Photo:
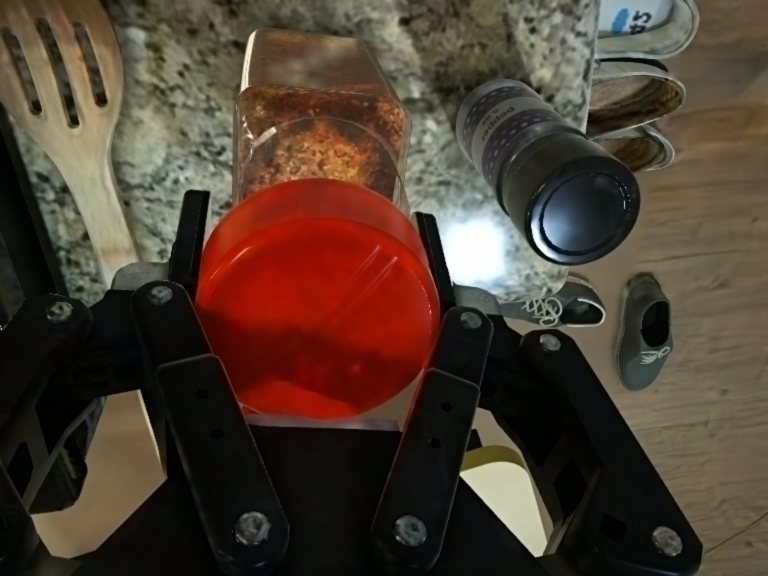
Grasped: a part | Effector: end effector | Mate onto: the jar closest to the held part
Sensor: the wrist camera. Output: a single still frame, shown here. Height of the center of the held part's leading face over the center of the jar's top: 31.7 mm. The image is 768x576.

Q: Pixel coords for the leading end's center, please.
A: (315, 282)
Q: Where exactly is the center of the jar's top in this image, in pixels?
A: (325, 226)
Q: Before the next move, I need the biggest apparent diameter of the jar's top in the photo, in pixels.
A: 174 px
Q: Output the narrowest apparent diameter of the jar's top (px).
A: 157 px
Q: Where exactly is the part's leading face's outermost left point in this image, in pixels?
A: (200, 294)
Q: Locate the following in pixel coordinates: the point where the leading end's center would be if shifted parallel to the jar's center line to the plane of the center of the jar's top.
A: (311, 228)
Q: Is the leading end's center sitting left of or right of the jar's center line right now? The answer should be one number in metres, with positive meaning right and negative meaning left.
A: -0.004
